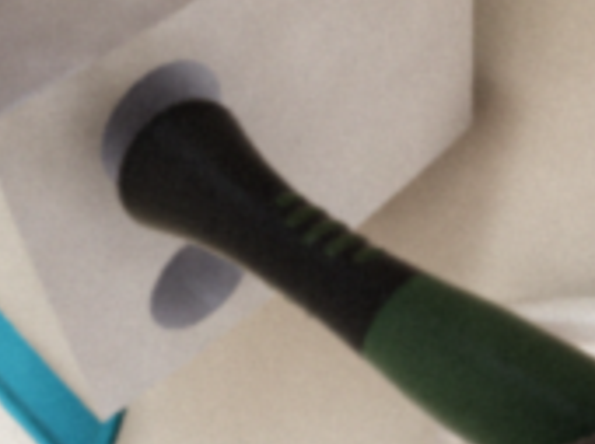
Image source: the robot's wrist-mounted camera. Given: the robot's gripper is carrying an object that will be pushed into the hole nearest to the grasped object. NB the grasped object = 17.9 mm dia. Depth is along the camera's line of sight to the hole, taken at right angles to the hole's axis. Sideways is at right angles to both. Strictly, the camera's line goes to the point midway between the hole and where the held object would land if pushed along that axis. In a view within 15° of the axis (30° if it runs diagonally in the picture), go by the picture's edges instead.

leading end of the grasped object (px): (166, 154)
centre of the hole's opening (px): (163, 127)
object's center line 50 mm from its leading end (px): (501, 383)
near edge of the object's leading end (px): (129, 126)
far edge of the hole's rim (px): (200, 156)
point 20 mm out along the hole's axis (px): (272, 207)

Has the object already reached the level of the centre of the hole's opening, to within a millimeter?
no
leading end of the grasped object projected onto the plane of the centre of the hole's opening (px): (145, 137)
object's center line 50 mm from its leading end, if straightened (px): (498, 387)

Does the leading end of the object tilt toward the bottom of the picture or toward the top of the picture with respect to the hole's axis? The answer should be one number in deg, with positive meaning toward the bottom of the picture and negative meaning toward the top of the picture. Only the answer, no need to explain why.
1

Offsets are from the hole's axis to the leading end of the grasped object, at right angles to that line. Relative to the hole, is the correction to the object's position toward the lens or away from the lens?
Away from the lens

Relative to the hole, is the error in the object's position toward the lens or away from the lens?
Toward the lens

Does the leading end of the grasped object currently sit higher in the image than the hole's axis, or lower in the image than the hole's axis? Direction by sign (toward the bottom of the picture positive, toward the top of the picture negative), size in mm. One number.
2.4

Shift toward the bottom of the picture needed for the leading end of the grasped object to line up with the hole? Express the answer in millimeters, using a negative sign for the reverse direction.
-2.4
